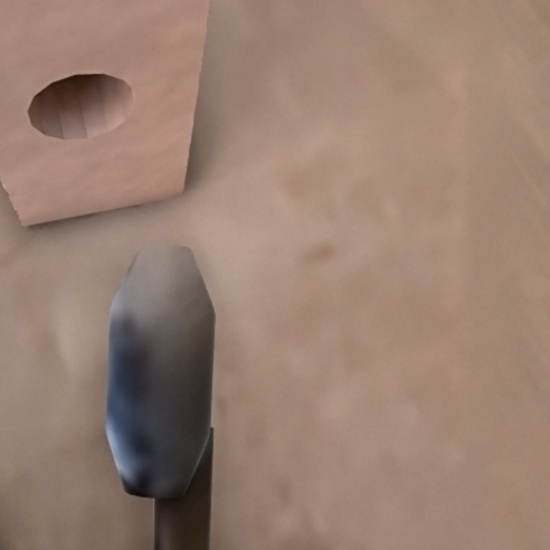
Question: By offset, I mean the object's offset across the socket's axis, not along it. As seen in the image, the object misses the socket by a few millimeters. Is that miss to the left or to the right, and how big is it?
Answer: To the right, 8.7 mm
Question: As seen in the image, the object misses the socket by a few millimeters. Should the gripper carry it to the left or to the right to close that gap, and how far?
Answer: To the left, 8.7 mm
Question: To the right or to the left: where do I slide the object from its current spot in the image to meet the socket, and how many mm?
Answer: To the left, 8.7 mm
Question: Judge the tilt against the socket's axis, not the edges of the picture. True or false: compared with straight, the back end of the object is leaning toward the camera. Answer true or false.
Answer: false
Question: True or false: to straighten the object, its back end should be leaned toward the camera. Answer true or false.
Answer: true
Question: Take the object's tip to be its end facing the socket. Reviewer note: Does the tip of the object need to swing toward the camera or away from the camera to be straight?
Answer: The tip needs to swing 11° away from the camera.
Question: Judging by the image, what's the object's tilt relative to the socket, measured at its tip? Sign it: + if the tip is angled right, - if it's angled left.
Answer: 14°
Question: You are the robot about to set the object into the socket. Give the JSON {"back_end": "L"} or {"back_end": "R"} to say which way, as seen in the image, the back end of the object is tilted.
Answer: {"back_end": "L"}
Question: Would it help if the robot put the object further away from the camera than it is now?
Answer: Yes
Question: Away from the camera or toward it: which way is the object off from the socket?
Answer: toward
